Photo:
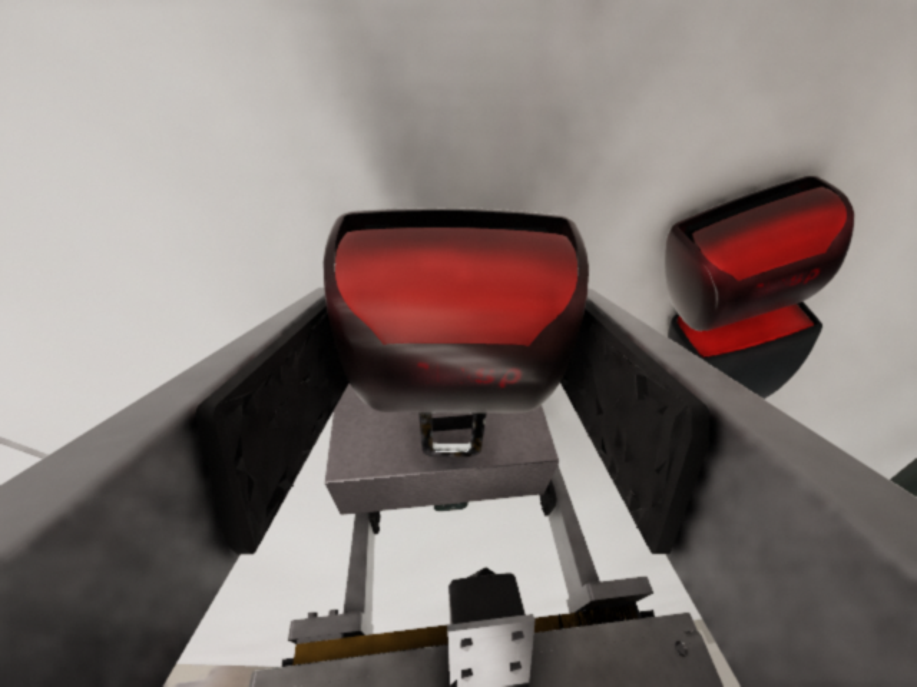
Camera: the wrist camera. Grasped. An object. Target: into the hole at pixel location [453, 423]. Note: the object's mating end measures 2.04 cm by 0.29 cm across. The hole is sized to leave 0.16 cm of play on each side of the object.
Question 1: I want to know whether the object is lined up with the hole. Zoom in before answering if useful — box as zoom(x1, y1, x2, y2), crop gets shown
zoom(310, 300, 580, 570)
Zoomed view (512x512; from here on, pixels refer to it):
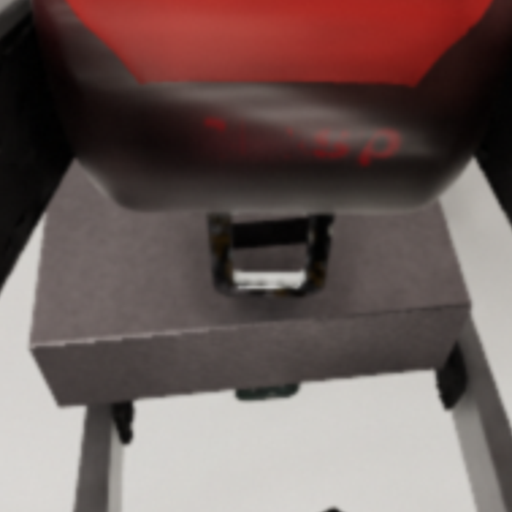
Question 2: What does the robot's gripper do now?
Turn the object 6° counterclockwise, as seen from its tail end. Shift the object 14.5 mm farther from the camera. Then push it straight in.
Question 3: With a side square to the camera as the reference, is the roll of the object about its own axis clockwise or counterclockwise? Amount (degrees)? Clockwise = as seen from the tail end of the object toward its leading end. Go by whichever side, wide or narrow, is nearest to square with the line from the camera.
1° counterclockwise
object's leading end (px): (268, 291)
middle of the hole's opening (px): (271, 233)
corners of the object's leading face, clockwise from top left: (220, 284), (317, 284), (317, 299), (219, 298)
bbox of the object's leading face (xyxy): [219, 284, 317, 299]
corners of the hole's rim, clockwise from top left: (213, 224), (326, 215), (331, 241), (214, 251)
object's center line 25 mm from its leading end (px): (270, 218)
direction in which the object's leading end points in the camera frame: [-0.03, 0.68, 0.73]
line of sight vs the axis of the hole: 32°
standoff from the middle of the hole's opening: 3.2 mm
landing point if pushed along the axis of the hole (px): (268, 299)
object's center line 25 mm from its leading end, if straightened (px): (272, 217)
